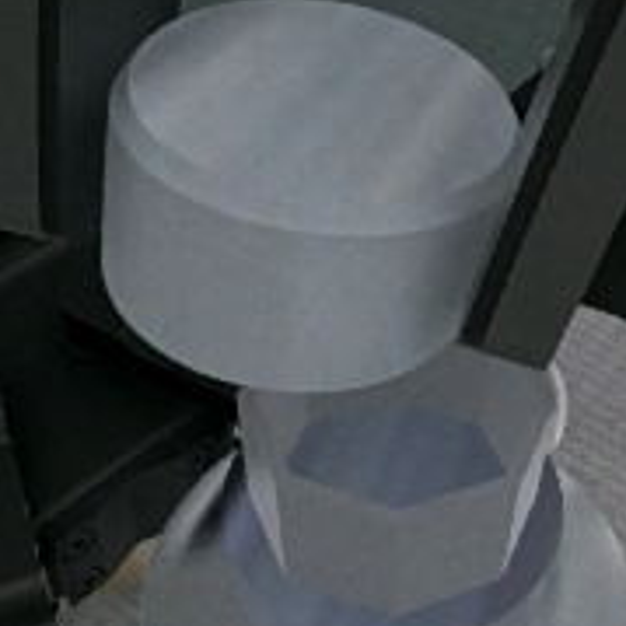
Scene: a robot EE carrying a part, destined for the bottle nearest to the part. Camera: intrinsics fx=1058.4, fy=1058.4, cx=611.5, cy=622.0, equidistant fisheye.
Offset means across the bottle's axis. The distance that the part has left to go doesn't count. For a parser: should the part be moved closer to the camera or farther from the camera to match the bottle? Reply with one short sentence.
It should be moved closer to the camera.

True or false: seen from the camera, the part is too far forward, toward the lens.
False

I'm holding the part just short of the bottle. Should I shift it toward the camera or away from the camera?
I should shift it toward the camera.

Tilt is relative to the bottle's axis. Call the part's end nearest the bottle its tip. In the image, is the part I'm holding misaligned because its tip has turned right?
No

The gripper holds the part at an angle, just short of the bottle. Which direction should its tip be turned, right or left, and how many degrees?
Right, 9.9 degrees

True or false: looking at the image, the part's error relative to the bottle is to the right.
False
